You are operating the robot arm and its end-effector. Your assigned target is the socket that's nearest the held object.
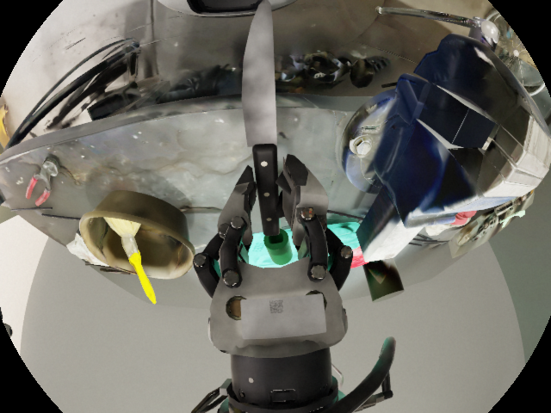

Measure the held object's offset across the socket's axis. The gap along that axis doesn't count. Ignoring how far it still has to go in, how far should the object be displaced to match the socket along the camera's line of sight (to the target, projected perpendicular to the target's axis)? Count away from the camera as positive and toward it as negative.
+8.3 mm

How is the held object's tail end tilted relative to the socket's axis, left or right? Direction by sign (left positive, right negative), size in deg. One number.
-9

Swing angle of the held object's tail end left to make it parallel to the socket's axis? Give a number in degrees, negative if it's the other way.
+9
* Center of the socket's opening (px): [275, 238]
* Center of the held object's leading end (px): [271, 232]
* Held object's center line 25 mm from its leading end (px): [270, 217]
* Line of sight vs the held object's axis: 34°
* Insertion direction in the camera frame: [0.17, 0.62, 0.77]
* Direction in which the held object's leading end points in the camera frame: [0.03, 0.66, 0.75]
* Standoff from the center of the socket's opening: 28.2 mm
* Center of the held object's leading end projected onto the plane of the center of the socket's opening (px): [276, 245]
